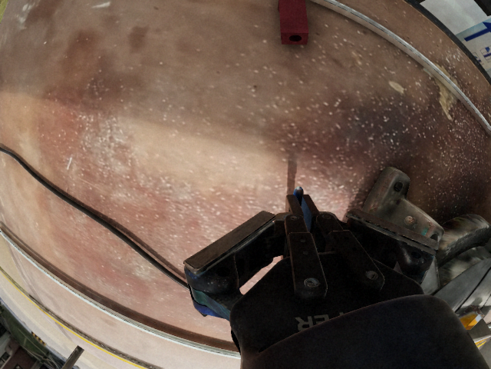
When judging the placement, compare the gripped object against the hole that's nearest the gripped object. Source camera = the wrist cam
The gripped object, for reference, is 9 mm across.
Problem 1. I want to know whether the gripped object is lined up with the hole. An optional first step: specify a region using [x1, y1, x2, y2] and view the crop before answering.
[150, 0, 390, 240]
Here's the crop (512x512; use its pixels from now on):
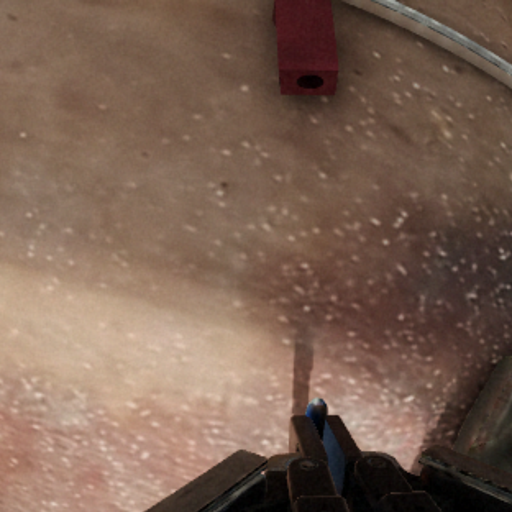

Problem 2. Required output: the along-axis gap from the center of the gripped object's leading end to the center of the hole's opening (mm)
124.9

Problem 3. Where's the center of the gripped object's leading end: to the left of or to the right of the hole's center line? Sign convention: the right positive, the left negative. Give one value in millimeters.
2.1

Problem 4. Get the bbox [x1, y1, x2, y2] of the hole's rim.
[296, 74, 323, 88]

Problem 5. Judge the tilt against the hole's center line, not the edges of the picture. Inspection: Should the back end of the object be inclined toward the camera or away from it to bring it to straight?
The back end should be inclined 28.3° toward the camera.

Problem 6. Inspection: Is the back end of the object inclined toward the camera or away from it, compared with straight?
The back end is inclined 28.3° away from the camera.

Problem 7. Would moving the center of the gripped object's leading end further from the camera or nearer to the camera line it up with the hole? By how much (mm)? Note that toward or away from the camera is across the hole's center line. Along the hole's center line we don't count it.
0.1 mm further

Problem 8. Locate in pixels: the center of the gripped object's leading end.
[318, 401]

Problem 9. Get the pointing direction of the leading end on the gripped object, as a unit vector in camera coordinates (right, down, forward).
[-0.03, -0.83, -0.56]

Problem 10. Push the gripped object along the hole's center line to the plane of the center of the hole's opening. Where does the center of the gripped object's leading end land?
[315, 81]

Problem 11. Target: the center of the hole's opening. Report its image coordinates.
[310, 81]

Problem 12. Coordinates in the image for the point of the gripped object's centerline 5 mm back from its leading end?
[316, 412]

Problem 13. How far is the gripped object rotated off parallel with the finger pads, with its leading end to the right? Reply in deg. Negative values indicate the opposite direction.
0.3

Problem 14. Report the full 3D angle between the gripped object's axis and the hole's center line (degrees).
28.6

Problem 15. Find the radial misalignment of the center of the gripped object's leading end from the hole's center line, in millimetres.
2.1
